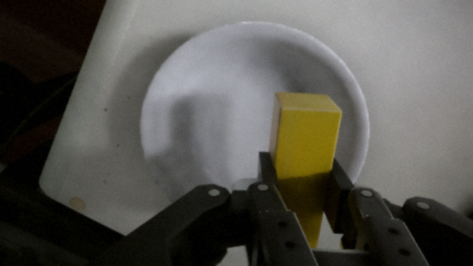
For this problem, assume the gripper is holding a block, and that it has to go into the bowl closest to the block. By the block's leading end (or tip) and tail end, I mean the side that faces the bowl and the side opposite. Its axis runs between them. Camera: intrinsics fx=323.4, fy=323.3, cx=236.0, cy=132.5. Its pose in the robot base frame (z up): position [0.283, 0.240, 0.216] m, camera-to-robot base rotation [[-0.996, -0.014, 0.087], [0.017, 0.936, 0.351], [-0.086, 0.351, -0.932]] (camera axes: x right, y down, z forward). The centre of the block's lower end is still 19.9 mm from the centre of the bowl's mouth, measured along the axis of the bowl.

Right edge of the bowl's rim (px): [362, 138]
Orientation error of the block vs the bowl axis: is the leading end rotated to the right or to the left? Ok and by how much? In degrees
5° left
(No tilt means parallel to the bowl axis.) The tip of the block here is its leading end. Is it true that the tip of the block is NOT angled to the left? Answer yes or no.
no
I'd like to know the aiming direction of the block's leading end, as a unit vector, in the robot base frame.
[0.08, -0.02, -1.00]
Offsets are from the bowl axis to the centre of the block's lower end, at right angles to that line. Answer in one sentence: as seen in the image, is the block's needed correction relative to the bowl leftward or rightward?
Its needed correction is leftward.
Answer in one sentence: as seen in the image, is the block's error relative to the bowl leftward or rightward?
Its error is rightward.
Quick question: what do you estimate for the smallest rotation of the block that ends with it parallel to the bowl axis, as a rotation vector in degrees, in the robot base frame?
[1, 5, 0]
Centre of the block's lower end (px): [291, 165]
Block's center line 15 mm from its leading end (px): [295, 179]
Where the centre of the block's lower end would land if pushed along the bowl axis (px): [288, 150]
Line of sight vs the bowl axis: 22°
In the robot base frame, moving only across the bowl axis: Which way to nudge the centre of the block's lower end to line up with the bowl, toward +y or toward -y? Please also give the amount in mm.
5.5 mm -y
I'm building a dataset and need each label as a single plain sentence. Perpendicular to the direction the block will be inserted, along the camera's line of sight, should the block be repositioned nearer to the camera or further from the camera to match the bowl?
It should be repositioned nearer to the camera.
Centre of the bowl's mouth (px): [251, 141]
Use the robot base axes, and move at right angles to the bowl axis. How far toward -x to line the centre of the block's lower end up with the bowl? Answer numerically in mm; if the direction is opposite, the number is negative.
-22.6
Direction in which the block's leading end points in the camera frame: [0.01, -0.37, 0.93]
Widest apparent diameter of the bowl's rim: 214 px
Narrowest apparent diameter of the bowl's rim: 199 px
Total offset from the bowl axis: 23.3 mm
